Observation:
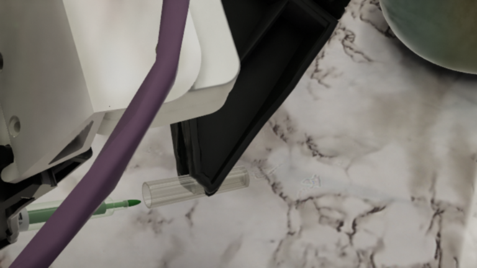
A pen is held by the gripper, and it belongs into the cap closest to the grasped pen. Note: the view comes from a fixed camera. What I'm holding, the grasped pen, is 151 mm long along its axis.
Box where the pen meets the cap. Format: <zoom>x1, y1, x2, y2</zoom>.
<zoom>80, 140, 180, 240</zoom>
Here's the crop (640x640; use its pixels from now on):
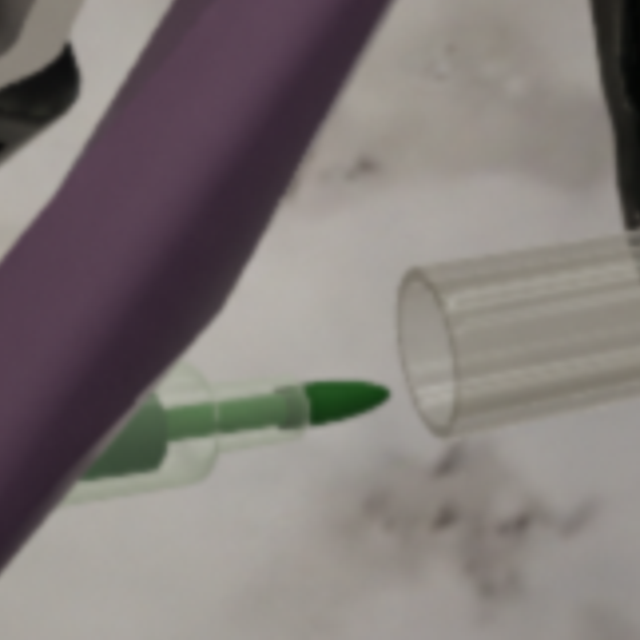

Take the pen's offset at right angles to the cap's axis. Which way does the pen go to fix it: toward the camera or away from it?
Toward the camera, 7.8 mm.

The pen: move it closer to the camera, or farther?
Closer

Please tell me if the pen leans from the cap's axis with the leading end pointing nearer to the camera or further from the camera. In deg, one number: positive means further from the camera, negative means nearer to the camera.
8

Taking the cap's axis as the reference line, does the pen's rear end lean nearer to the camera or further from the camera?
nearer

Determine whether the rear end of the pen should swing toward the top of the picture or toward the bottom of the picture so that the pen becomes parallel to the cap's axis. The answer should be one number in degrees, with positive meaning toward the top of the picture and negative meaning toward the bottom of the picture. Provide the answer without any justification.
-3

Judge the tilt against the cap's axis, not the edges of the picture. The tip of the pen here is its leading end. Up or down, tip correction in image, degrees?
Up 3°

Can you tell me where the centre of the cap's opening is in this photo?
(428, 353)

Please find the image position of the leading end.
(389, 393)

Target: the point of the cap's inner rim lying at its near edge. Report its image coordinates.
(451, 349)

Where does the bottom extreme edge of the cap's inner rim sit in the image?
(442, 425)

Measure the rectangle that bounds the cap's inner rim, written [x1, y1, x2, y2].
[401, 282, 454, 424]

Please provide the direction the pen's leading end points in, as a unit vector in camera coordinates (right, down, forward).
[0.86, -0.11, 0.50]

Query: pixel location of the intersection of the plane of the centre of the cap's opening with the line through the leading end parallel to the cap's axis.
(392, 392)

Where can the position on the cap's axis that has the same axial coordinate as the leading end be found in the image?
(425, 354)
